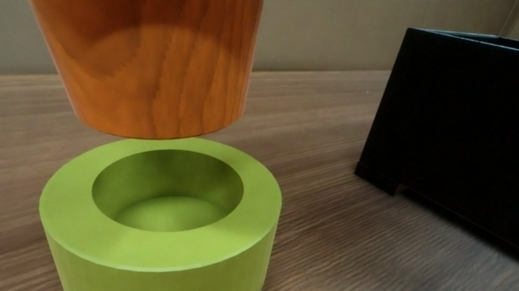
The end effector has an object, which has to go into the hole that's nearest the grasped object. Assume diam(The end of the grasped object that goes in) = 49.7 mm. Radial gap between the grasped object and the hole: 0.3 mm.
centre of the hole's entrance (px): (172, 182)
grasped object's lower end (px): (165, 107)
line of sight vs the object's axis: 69.8°
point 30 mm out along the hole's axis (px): (171, 99)
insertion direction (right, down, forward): [-0.14, 0.83, 0.54]
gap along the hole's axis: 30 mm
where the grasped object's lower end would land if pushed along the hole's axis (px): (167, 193)
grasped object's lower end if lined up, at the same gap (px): (171, 99)
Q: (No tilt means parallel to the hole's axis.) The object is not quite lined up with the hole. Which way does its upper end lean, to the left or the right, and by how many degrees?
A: To the left, 3.6°
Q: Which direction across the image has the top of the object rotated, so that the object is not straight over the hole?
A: Left
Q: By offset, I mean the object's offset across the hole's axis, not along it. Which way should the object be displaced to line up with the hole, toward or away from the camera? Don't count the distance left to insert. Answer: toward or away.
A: away
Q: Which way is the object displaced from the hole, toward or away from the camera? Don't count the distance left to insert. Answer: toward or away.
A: toward
